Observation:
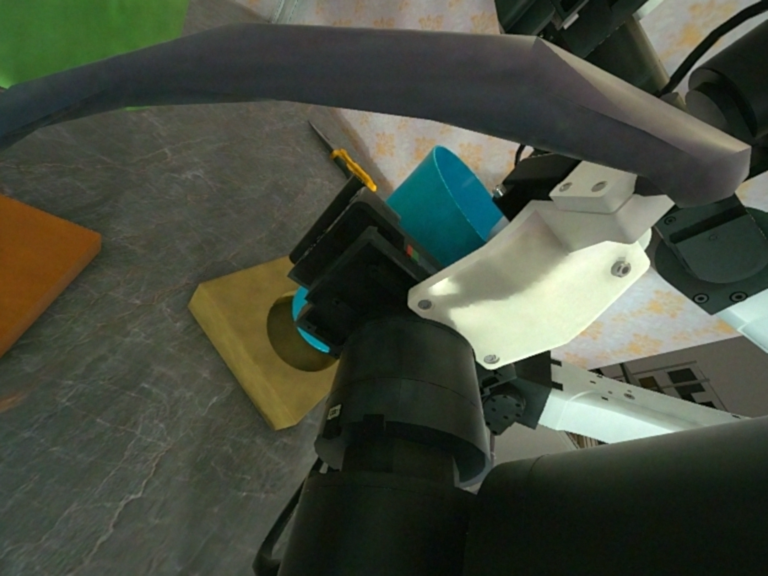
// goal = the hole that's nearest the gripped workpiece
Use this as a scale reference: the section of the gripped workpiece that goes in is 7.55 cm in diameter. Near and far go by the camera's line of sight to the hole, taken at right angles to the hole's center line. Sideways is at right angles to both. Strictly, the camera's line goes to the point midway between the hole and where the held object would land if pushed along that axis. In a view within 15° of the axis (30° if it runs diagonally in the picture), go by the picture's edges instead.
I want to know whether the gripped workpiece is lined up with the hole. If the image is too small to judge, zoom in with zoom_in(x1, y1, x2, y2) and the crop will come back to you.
zoom_in(210, 100, 550, 440)
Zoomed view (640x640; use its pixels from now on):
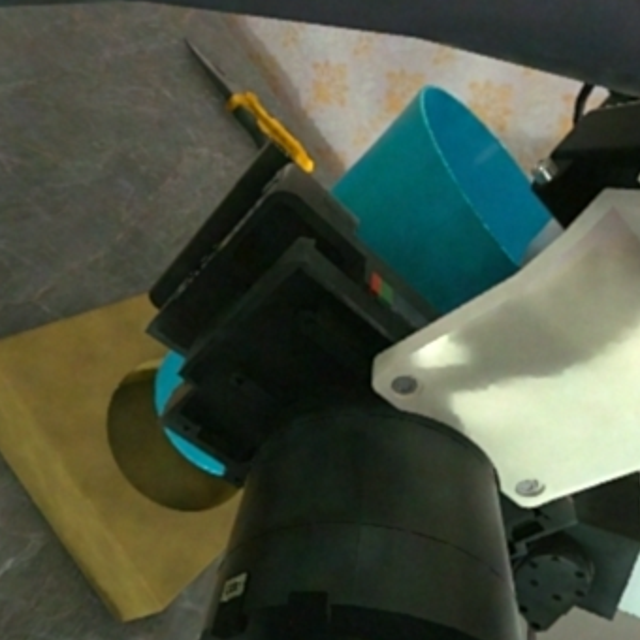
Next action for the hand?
Shift the gripped workpiece 21.2 mm toward the viewer. Then slide it straight in.
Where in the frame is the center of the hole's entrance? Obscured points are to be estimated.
(188, 430)
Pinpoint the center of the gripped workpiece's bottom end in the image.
(225, 403)
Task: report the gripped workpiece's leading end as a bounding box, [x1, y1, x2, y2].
[154, 338, 284, 476]
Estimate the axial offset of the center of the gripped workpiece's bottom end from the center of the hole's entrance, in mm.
8.4
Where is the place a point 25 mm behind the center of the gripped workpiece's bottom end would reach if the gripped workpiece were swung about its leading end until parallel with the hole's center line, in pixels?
(253, 383)
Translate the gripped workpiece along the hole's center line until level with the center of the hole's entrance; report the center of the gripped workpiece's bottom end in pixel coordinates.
(216, 409)
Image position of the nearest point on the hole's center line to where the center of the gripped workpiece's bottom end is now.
(197, 424)
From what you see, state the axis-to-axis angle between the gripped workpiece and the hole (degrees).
1
